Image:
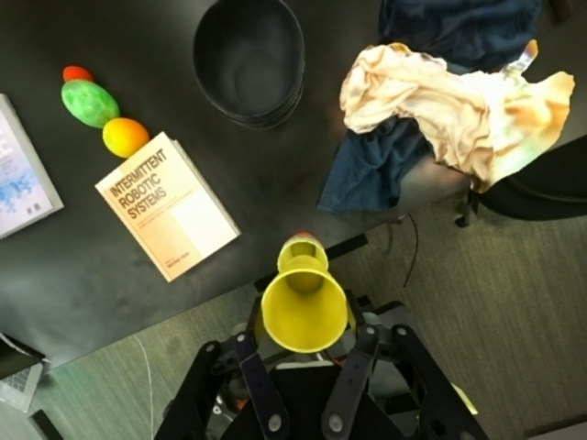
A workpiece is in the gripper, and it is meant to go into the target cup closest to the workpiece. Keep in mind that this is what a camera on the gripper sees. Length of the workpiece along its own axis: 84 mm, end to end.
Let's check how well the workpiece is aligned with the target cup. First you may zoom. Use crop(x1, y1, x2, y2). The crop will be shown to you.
crop(220, 190, 360, 330)
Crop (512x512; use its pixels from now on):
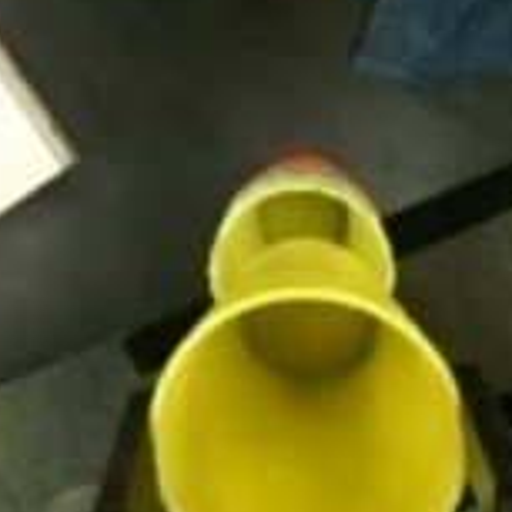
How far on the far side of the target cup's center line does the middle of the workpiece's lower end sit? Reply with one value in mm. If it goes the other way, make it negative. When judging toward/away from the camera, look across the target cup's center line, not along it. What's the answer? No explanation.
-0.4
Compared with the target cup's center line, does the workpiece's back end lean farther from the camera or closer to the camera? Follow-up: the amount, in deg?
2 degrees closer
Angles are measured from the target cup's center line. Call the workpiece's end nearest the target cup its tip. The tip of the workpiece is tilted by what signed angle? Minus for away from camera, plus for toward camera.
-2°
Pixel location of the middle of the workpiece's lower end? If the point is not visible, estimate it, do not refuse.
[306, 310]
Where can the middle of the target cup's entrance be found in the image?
[301, 274]
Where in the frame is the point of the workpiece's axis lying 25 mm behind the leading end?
[306, 340]
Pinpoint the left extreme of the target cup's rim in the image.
[214, 271]
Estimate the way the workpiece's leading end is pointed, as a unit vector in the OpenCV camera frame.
[0.06, -0.09, 0.99]
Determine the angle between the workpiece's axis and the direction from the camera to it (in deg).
22
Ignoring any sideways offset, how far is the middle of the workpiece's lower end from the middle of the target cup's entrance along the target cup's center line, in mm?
Unclear at this size: about 20 to 50 mm. A closer look would settle it.
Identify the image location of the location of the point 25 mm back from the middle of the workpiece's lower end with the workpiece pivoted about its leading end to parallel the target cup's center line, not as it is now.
[306, 342]
